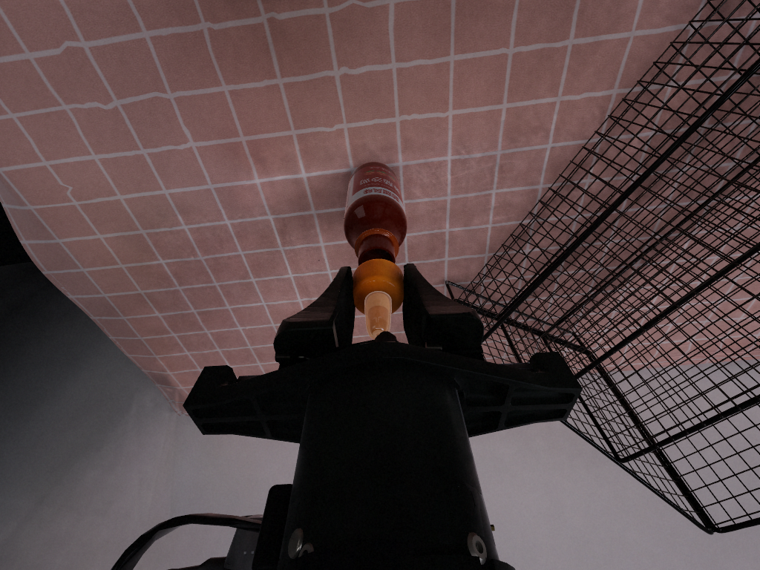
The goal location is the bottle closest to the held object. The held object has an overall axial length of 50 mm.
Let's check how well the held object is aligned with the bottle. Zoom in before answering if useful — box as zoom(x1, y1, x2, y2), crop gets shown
zoom(310, 220, 460, 370)
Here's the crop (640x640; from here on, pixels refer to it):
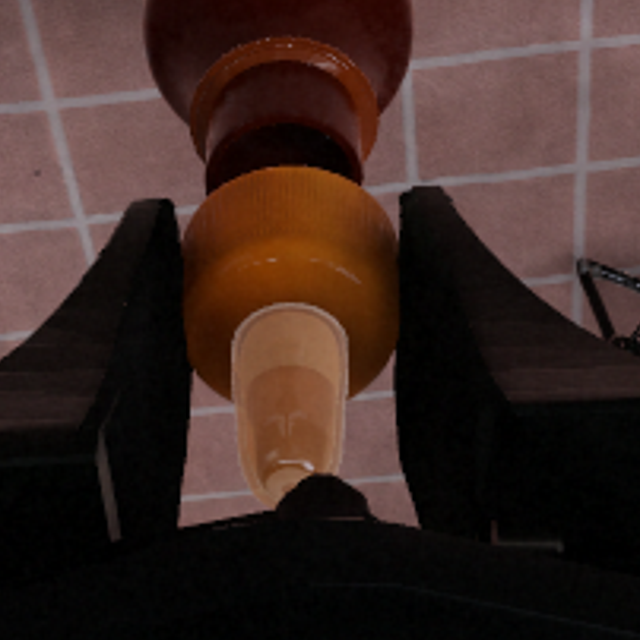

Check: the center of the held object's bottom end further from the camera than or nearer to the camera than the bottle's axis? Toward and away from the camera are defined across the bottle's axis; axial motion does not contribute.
further

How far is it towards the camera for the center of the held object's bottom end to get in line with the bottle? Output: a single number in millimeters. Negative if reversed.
2.8
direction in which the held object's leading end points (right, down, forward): [-0.03, -0.57, 0.82]
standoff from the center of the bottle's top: 15.9 mm

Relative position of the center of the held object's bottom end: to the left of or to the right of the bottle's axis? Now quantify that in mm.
right, 0.4 mm
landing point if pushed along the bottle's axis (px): [287, 197]
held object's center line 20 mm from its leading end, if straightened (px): [292, 346]
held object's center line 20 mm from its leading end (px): [292, 341]
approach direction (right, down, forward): [-0.03, -0.61, 0.79]

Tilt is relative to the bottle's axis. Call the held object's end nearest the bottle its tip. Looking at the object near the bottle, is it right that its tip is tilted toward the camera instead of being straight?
No
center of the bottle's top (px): [284, 183]
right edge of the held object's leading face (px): [398, 254]
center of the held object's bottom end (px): [289, 258]
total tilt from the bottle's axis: 3°
